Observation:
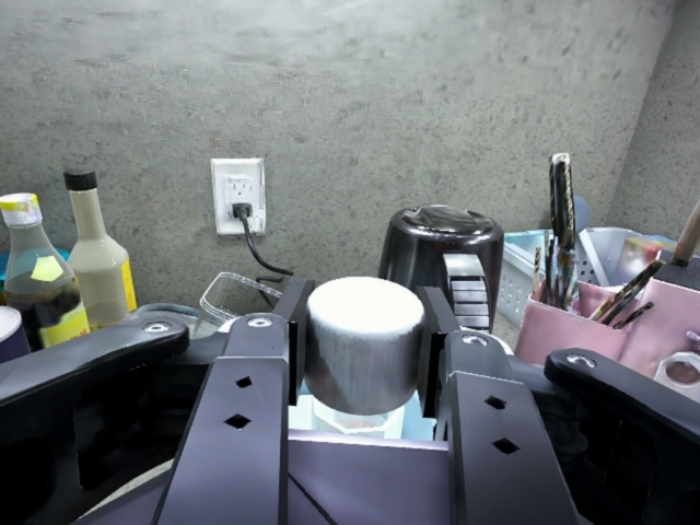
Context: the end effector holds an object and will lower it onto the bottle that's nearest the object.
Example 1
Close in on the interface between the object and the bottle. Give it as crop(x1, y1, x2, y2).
crop(230, 250, 430, 450)
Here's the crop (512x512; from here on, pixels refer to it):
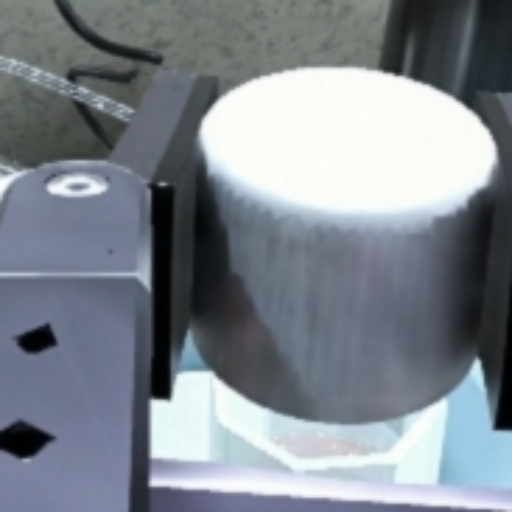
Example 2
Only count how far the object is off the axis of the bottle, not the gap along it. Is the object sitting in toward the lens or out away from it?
out
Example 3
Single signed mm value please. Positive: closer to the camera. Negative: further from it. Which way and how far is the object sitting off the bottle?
-3
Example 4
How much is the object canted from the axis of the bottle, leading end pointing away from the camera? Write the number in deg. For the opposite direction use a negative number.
0
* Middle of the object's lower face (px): [334, 320]
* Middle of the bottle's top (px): [327, 378]
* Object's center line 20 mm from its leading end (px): [347, 164]
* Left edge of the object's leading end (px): [190, 306]
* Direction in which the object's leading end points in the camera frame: [-0.06, 0.91, 0.42]
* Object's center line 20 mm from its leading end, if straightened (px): [346, 164]
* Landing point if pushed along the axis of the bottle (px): [330, 362]
